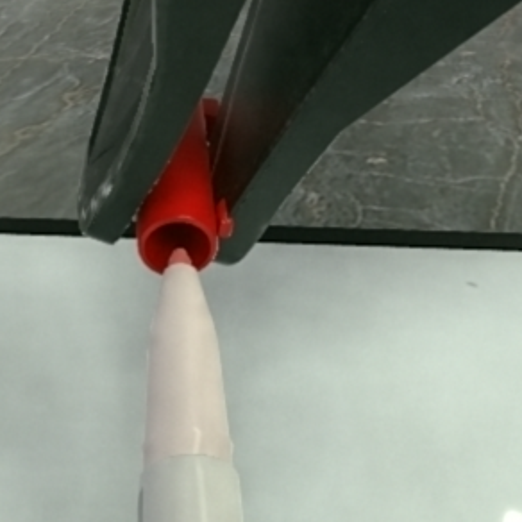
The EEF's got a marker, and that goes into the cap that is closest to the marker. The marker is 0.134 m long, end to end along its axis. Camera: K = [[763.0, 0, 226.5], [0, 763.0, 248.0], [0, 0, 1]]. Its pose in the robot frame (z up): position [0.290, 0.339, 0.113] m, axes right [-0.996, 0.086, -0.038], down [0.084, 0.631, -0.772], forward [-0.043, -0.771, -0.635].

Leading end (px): [179, 251]
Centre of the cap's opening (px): [177, 248]
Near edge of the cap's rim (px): [175, 221]
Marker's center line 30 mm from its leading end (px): [188, 455]
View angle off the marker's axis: 44°
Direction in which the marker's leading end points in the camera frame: [-0.07, -0.69, 0.72]

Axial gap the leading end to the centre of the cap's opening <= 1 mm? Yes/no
Yes
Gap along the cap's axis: 0 mm
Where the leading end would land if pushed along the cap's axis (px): [179, 249]
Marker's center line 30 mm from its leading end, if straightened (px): [191, 443]

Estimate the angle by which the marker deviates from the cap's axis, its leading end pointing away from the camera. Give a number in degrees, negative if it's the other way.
-4

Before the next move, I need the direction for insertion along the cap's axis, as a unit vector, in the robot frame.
[0.00, -1.00, 0.02]

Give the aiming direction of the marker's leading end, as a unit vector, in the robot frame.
[-0.02, -1.00, 0.08]

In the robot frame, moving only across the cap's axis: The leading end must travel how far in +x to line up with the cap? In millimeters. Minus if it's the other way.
0

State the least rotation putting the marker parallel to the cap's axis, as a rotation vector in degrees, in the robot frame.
[4, 0, 1]

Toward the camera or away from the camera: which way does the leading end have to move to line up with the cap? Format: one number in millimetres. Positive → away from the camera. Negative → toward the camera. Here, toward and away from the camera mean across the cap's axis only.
0
